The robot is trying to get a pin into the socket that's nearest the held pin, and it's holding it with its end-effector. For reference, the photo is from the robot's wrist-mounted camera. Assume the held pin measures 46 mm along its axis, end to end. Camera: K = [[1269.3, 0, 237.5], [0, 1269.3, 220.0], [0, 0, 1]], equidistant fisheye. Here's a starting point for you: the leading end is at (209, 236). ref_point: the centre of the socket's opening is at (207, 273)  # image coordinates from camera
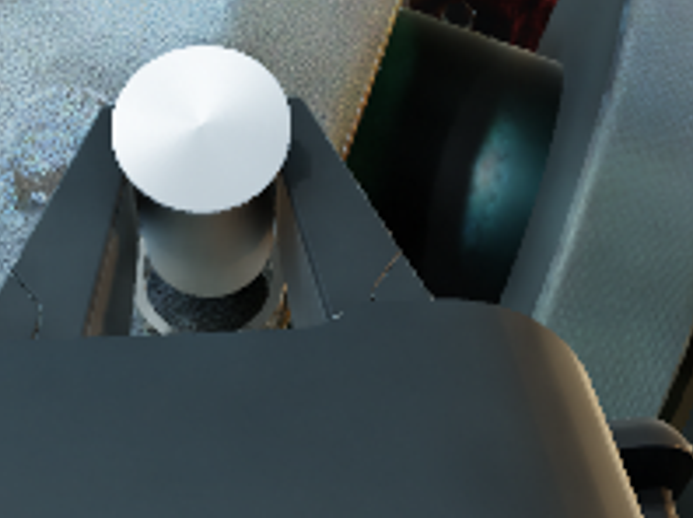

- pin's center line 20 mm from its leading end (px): (206, 194)
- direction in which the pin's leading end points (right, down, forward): [0.00, 0.30, 0.95]
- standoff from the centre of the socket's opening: 3 mm
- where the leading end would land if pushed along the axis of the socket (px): (209, 242)
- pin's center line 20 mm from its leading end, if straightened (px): (209, 193)
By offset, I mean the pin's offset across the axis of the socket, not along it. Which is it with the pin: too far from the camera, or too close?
Too far from the camera, 5 mm.
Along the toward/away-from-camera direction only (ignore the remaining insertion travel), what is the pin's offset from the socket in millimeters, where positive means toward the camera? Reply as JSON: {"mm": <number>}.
{"mm": -5}
